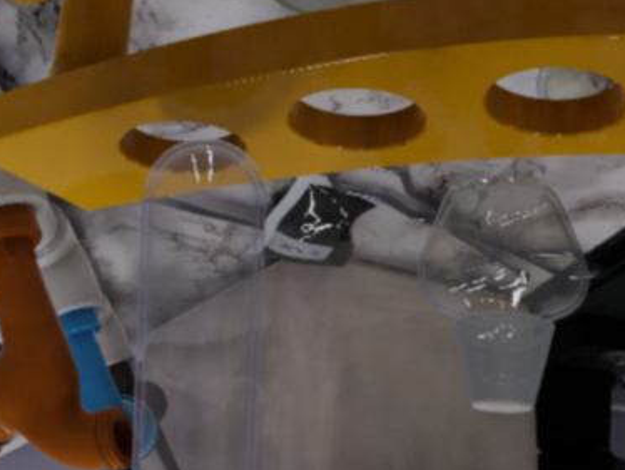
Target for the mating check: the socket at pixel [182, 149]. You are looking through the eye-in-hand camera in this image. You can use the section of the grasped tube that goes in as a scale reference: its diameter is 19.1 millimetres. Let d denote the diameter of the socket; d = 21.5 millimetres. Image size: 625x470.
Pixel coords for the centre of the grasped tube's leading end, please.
(207, 140)
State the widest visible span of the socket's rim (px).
126 px
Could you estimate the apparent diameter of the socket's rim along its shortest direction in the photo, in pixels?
51 px
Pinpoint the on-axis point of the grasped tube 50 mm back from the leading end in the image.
(194, 447)
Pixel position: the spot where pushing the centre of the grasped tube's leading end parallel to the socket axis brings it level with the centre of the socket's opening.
(208, 118)
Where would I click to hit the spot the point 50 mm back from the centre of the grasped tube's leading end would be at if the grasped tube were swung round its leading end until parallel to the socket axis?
(191, 446)
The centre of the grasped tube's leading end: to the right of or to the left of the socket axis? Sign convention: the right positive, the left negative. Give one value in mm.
+4
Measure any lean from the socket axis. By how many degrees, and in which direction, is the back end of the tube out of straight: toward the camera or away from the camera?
9°, away from the camera
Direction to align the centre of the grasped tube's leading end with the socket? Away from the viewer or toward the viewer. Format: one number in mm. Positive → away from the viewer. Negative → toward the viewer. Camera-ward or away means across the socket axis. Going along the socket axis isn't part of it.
+13
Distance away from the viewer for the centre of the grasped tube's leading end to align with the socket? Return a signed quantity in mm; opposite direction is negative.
+13
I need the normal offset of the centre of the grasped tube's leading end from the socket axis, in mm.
13 mm
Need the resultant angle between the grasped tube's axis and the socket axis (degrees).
9 degrees
